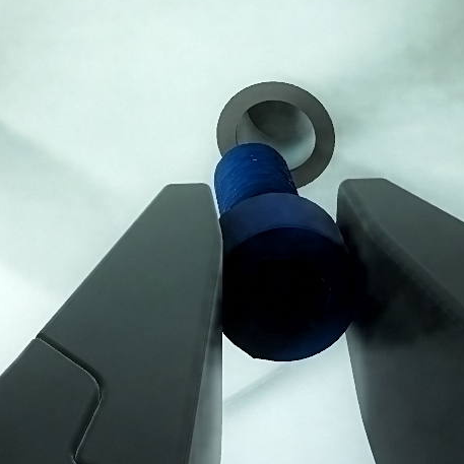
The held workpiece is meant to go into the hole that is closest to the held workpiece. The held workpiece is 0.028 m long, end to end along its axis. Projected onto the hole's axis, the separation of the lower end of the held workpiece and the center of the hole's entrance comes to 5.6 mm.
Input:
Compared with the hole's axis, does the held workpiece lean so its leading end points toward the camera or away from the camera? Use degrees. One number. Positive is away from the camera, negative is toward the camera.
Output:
7
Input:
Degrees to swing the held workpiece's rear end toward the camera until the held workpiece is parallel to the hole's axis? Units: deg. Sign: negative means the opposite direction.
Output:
-7
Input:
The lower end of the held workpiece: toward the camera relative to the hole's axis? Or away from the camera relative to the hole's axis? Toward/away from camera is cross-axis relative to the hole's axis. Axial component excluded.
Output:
away
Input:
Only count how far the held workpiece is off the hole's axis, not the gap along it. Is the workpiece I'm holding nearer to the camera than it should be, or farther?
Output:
It's farther than it should be.
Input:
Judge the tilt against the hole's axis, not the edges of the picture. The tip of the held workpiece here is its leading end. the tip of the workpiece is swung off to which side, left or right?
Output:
left
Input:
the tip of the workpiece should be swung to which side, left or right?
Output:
right
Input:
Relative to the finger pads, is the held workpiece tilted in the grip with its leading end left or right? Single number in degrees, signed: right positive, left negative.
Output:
0
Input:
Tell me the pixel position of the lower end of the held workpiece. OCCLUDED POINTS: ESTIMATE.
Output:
(250, 176)
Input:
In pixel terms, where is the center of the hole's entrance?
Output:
(275, 137)
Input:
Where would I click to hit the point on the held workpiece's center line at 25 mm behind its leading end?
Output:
(280, 278)
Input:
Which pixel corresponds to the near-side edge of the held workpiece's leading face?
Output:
(259, 141)
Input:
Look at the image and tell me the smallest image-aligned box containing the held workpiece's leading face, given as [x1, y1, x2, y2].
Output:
[213, 140, 288, 211]
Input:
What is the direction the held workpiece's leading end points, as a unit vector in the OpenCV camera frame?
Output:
[-0.02, -0.25, 0.97]
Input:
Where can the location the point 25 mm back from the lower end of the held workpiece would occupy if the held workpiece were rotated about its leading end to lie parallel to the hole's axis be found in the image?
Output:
(217, 294)
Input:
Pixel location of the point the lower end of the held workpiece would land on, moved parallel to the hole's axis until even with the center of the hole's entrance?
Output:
(256, 155)
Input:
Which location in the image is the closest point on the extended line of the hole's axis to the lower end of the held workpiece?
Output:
(269, 157)
